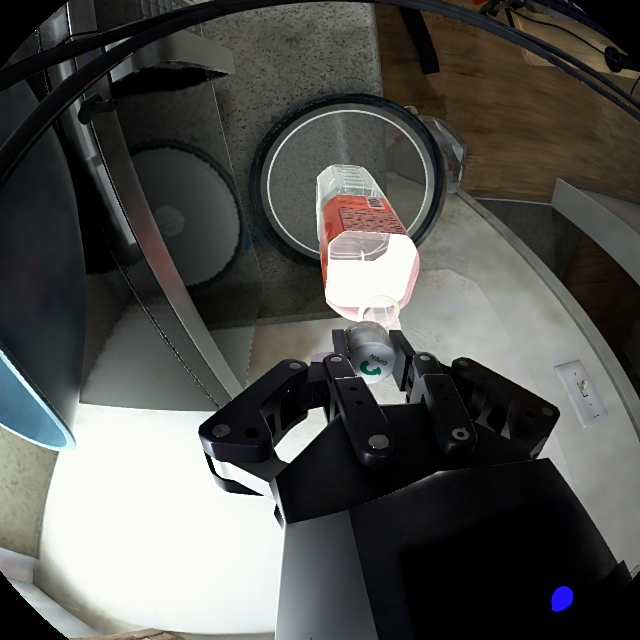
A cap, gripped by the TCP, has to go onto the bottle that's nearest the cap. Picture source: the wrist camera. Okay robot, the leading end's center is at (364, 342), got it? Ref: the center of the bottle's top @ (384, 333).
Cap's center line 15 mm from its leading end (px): (367, 356)
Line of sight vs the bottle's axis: 50°
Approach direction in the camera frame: [-0.03, -0.71, 0.71]
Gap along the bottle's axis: 16 mm
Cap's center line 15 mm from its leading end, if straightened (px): (367, 361)
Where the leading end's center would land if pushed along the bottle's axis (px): (360, 323)
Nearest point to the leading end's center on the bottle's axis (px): (389, 351)
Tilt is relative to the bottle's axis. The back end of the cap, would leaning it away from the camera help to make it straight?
Yes
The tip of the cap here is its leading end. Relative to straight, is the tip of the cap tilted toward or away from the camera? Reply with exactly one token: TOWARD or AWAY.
AWAY
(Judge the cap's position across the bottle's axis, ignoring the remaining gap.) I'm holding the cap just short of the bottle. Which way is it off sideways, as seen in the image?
Left.
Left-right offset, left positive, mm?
15 mm
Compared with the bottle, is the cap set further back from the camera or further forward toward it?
Further forward
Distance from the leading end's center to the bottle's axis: 21 mm
